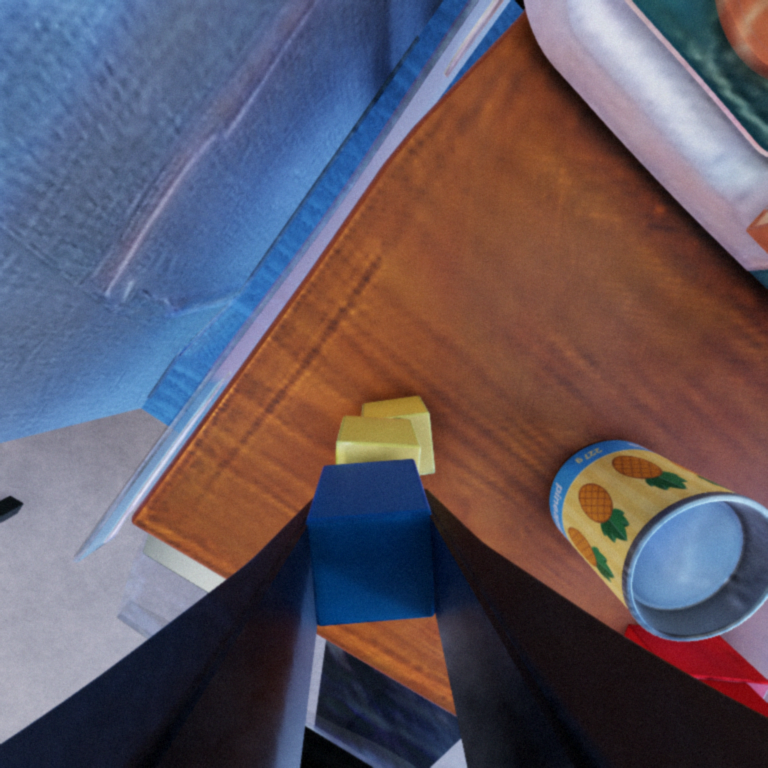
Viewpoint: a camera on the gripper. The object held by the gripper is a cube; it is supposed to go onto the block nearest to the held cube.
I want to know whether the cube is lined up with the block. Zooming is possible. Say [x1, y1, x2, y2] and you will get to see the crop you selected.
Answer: [310, 390, 550, 630]
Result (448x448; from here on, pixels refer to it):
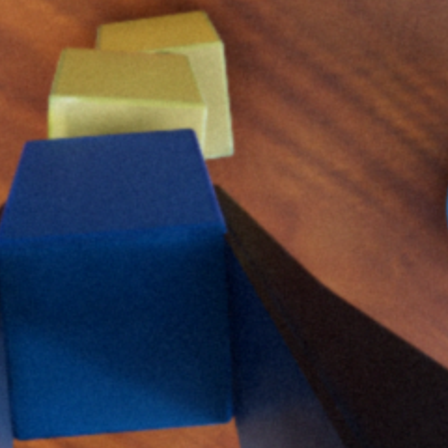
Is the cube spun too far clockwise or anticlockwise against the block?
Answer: anticlockwise
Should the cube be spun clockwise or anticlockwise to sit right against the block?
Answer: clockwise
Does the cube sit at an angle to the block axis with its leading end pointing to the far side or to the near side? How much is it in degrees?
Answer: far side, 1 degree
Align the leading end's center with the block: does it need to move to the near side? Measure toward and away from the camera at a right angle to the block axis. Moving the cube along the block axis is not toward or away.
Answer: yes
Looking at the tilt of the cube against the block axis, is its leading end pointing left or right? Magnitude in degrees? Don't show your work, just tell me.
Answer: 0 degrees
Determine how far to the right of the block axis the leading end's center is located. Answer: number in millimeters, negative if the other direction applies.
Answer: -1.8
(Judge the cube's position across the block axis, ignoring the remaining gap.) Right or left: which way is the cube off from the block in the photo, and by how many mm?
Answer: Left, 1.8 mm
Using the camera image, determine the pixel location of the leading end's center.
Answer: (115, 212)
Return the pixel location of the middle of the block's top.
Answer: (125, 177)
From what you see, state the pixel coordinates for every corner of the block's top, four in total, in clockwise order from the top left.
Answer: (47, 96), (209, 100), (197, 252), (45, 250)
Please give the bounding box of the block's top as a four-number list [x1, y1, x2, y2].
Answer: [45, 96, 209, 252]
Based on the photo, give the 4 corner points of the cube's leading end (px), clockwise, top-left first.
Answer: (23, 139), (195, 125), (202, 282), (40, 295)
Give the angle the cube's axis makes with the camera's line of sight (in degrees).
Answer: 31 degrees
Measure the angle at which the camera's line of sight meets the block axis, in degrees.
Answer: 29 degrees
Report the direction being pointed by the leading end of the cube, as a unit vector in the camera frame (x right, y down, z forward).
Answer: [-0.04, -0.20, 0.98]
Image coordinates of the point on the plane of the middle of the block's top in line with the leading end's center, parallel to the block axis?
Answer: (115, 186)
